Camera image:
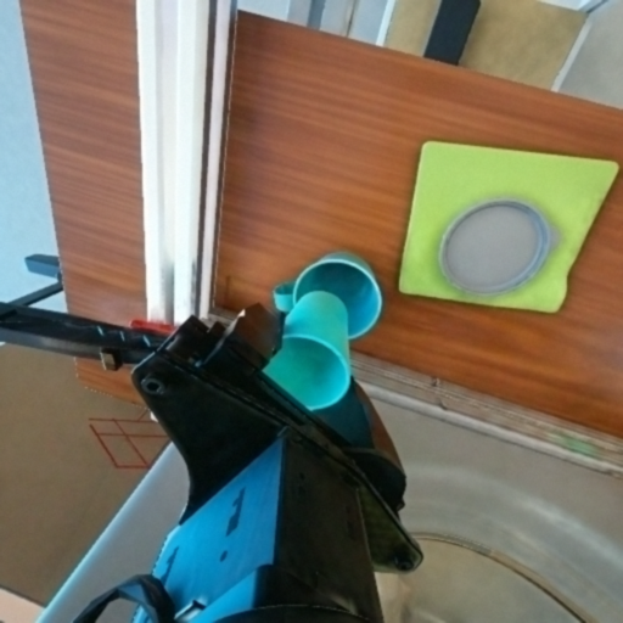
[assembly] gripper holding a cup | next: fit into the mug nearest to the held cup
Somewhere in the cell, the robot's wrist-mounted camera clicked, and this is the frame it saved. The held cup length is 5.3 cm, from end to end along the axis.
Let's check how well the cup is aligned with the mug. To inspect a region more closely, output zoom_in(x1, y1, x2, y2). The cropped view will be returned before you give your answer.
zoom_in(220, 210, 470, 460)
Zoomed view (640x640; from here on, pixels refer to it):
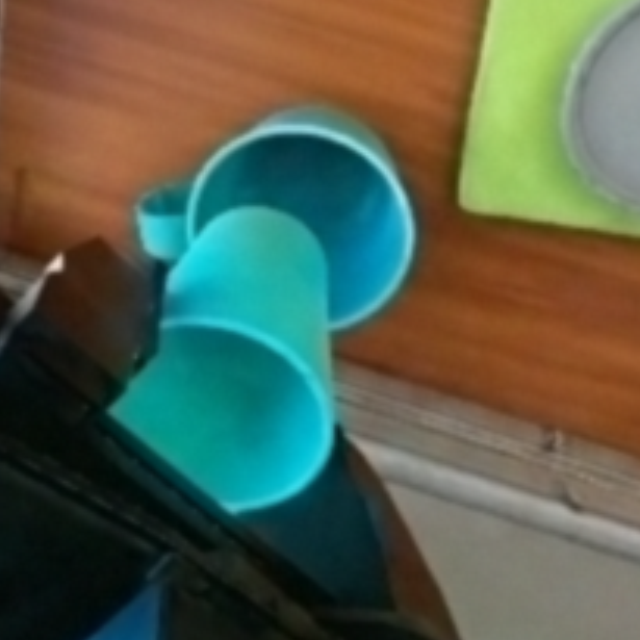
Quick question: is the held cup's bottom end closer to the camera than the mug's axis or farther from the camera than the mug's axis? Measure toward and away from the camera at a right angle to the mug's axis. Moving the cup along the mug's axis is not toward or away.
closer
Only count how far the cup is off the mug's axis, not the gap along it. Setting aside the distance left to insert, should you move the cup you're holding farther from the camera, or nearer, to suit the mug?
Farther
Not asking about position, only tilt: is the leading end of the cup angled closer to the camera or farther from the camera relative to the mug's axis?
closer
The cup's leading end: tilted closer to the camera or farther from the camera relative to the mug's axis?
closer
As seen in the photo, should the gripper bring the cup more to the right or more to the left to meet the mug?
It should bring it more to the right.
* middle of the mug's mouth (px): (296, 236)
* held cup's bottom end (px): (259, 264)
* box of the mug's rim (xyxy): [193, 133, 406, 328]
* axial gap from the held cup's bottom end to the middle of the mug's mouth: 27.8 mm
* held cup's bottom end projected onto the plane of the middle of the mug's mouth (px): (278, 215)
